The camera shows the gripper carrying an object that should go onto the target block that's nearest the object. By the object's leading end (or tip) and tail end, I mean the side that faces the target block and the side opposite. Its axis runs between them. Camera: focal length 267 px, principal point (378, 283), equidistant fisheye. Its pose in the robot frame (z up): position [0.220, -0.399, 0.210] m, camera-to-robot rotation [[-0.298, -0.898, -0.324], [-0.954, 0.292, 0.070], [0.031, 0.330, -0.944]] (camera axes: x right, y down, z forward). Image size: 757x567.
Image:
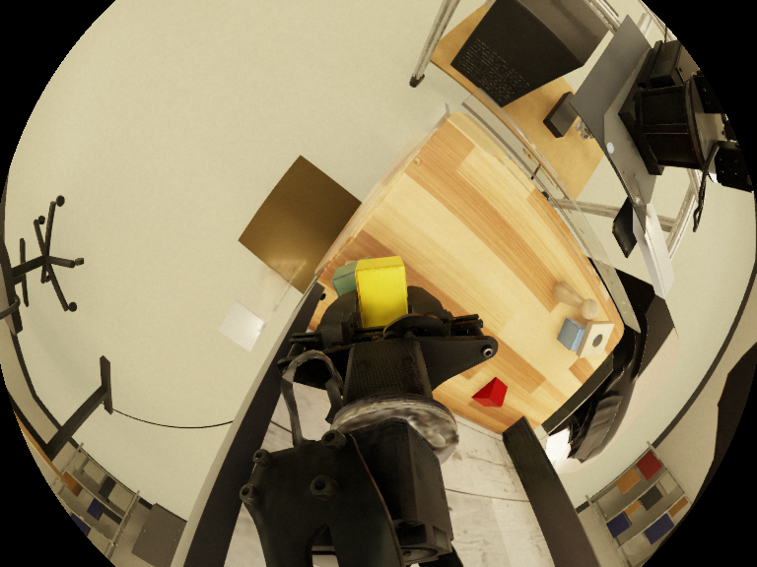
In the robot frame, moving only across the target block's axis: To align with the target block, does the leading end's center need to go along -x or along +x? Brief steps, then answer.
Move right ≈ -17.8 mm, along [-0.30, -0.96, 0.00]
Move to the far side ≈ -5.5 mm, along [-0.96, 0.30, 0.00]
x: -17.8 × -0.3 + -5.5 × -0.96 = 10.6 mm
Final answer: +x
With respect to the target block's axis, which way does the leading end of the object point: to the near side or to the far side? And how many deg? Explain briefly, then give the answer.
Leading end at (384, 301)
20 mm back along its center line: (384, 312)
If it were straight, that would be at (386, 313)
The difference has a component of 1.6 px to the near side
At about 1.47 px/mm, that's 1.6 / 1.47 = 1.1 mm
Its tail end leans asin(1.1 / 20) = 3° that way, so its leading end points to the far side
Final answer: far side, 3 degrees
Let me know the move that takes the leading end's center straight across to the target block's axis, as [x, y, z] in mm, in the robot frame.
[10.6, 15.4, 0.0]
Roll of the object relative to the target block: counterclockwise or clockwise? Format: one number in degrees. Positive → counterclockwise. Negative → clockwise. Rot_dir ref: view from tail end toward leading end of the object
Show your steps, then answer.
Across its leading end, its midline runs from (363, 303) to (404, 298)
Matched to the target block, that would run from (364, 307) to (403, 294)
So it's rolled about 13° clockwise
Final answer: -13
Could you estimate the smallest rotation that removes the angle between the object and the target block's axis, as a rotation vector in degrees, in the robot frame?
[1, -4, 0]
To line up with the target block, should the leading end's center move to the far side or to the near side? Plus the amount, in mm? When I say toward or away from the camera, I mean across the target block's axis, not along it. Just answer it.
near side, 5.5 mm
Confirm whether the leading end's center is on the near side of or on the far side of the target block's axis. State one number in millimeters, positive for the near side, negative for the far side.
-5.5
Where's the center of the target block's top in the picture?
(358, 292)
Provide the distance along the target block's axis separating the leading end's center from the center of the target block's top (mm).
3.0 mm
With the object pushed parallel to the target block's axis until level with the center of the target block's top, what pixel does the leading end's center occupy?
(384, 299)
